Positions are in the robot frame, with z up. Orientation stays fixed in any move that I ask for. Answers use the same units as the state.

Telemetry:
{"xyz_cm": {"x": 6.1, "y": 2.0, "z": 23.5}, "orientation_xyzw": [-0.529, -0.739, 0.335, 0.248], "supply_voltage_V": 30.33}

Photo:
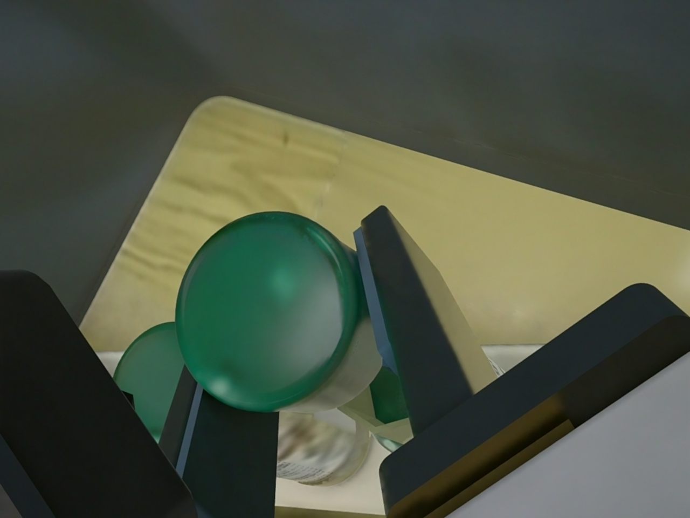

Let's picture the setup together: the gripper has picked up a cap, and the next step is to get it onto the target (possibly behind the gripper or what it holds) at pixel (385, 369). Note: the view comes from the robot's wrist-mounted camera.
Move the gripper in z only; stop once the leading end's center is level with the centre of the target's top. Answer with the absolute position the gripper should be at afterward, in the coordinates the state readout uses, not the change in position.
{"x": 6.1, "y": 2.0, "z": 20.6}
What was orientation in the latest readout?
[-0.529, -0.739, 0.335, 0.248]
